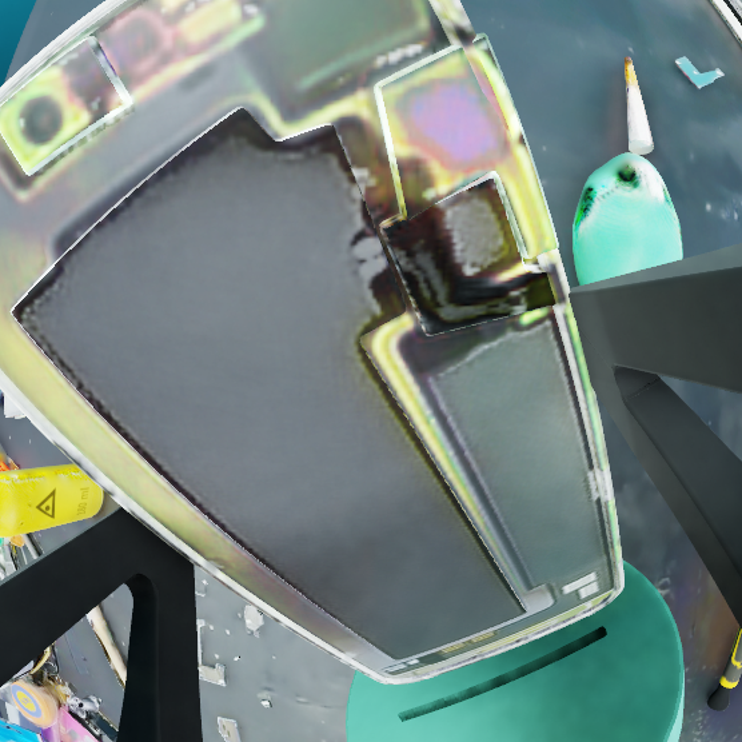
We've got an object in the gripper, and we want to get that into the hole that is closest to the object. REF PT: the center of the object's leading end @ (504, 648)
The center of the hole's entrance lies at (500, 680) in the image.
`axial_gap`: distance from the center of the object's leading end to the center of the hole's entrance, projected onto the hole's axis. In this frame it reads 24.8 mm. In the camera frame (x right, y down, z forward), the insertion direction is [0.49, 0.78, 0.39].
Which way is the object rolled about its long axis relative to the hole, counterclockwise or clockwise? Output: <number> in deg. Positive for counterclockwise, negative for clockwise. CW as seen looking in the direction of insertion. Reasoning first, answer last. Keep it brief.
Across its leading end, its midline runs from (411, 680) to (599, 606)
Matched to the hole, that would run from (411, 683) to (598, 603)
So it's rolled about 2° clockwise
=> -2
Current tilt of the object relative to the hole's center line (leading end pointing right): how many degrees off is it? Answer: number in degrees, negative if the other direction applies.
-3
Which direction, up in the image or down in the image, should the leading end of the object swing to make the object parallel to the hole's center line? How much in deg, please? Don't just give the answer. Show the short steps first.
Leading end at (504, 648)
50 mm back along its center line: (455, 584)
If it were straight, that would be at (439, 561)
The difference has a component of 26.5 px down in the image
At about 3.42 px/mm, that's 26.5 / 3.42 = 7.7 mm
Its rear end leans asin(7.7 / 50) = 9° that way, so its leading end points up in the image
=> 9° down
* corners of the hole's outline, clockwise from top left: (397, 713), (603, 625), (607, 635), (399, 722)
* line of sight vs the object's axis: 21°
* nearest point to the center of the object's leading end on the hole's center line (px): (476, 653)
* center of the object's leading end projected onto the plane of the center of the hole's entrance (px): (526, 675)
